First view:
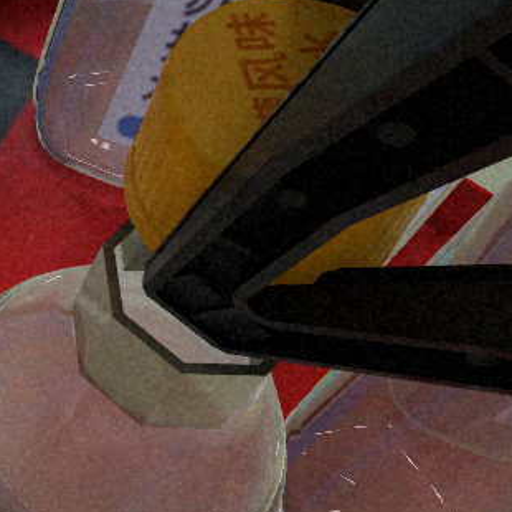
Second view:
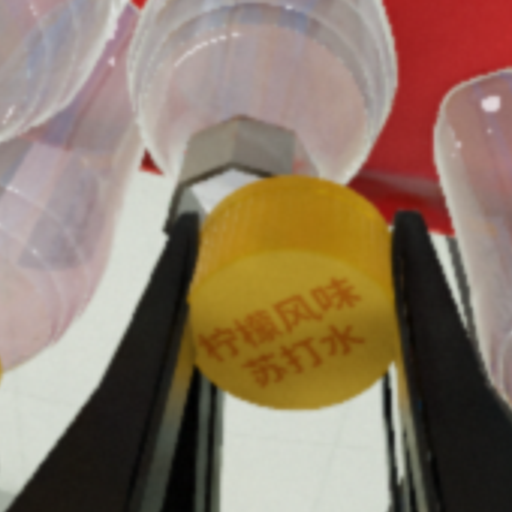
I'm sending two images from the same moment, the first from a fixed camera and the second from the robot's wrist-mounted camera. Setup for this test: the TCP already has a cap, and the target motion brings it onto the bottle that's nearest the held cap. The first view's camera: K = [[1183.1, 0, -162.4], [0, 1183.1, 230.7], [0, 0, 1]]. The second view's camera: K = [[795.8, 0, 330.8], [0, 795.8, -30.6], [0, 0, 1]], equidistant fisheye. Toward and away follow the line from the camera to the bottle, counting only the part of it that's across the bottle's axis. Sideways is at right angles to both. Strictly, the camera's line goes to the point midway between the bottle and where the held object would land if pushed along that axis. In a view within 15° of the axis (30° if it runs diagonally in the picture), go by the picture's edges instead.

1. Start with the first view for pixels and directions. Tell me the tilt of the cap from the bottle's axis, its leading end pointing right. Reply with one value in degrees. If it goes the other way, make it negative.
3.9
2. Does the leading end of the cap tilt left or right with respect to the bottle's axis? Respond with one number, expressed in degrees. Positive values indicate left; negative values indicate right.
-3.9
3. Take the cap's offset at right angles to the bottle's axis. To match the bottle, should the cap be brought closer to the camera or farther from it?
Closer
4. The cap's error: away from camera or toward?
Away from the camera.
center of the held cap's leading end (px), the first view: [257, 196]
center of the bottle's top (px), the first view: [206, 283]
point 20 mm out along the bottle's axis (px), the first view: [269, 189]
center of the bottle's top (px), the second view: [240, 228]
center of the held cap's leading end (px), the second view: [295, 262]
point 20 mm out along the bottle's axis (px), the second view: [230, 310]
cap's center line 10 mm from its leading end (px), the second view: [293, 300]
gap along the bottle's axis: 7 mm
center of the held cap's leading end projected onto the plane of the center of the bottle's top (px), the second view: [296, 234]
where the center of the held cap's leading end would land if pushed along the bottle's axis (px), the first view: [234, 230]
